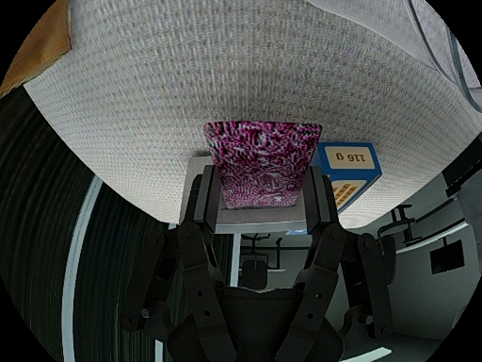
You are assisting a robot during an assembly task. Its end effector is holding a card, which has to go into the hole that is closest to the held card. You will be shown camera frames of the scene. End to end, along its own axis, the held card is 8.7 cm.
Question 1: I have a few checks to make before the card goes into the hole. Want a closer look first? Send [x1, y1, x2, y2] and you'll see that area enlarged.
[180, 90, 340, 250]
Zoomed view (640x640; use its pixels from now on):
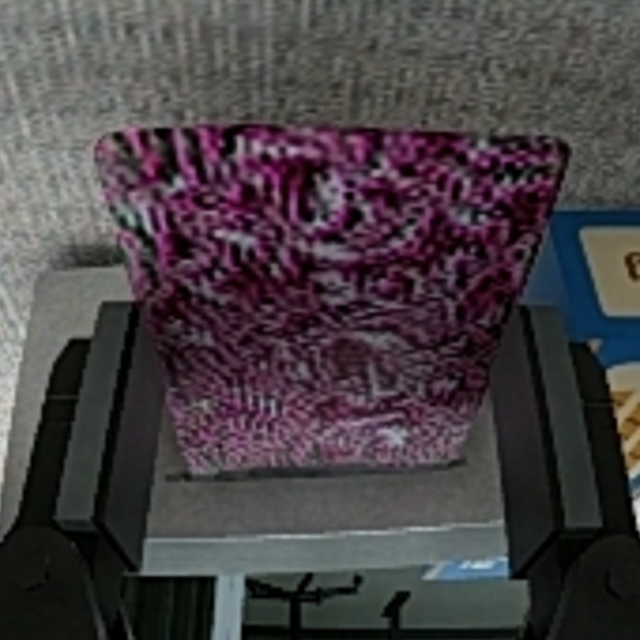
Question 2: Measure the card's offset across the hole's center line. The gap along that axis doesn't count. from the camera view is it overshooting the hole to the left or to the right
to the right
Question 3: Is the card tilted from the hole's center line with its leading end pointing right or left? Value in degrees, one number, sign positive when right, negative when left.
0
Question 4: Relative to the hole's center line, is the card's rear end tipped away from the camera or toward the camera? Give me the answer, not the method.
Away
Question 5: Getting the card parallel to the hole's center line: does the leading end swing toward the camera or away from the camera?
Away
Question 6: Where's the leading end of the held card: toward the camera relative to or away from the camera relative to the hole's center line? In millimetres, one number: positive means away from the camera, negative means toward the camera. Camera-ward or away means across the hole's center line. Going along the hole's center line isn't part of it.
-0.1
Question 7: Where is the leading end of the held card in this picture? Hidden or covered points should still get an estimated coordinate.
(325, 466)
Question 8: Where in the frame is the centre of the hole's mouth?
(316, 469)
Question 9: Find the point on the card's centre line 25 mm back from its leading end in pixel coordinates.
(327, 407)
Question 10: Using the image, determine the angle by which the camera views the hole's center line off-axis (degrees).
22
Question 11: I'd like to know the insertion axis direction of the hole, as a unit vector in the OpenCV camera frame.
[0.09, 0.51, 0.86]
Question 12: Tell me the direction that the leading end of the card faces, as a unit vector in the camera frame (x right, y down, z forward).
[0.08, 0.55, 0.83]
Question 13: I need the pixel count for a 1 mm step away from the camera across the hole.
4.3
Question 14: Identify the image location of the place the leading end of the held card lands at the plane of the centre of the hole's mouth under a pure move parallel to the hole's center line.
(325, 470)
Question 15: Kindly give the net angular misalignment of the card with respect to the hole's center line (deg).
3
